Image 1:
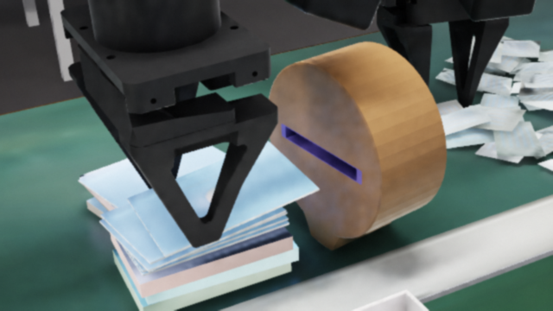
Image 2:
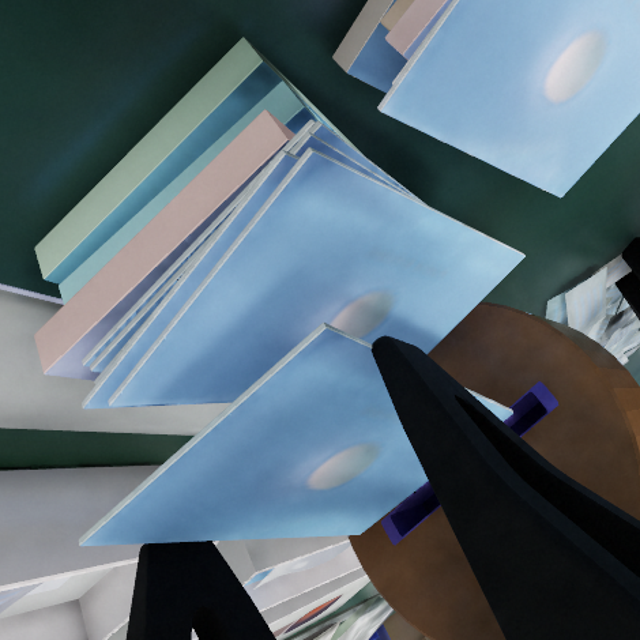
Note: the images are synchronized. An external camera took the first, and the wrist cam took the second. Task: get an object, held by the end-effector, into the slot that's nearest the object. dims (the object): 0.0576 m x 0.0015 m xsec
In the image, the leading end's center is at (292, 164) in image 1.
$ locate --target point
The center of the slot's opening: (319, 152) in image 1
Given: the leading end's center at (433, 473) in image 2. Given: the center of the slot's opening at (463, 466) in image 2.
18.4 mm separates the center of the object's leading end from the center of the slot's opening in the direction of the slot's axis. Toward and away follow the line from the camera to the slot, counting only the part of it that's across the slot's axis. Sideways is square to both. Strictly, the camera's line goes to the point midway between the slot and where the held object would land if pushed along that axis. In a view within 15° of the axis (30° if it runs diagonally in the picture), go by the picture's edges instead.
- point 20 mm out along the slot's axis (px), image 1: (290, 163)
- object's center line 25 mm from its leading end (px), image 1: (251, 181)
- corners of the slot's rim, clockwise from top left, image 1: (285, 126), (356, 169), (356, 181), (285, 137)
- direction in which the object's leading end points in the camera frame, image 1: [0.88, -0.36, 0.32]
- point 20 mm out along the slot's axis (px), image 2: (433, 475)
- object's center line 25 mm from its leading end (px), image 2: (388, 467)
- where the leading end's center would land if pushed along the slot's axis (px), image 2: (461, 465)
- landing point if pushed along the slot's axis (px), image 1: (319, 153)
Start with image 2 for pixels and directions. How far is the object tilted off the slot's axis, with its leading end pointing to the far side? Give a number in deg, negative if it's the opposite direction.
5
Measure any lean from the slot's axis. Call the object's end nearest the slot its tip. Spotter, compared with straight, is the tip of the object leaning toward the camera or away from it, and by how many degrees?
Away from the camera, 5°
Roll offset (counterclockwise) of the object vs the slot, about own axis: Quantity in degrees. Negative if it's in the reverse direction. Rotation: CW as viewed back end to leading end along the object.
-1
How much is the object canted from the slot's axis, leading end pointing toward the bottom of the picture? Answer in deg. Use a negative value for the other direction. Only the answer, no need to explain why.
9
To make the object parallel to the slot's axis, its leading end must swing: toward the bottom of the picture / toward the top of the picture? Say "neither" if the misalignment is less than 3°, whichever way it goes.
up
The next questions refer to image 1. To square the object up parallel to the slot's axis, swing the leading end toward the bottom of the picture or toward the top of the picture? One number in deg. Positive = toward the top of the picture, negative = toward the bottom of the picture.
-1
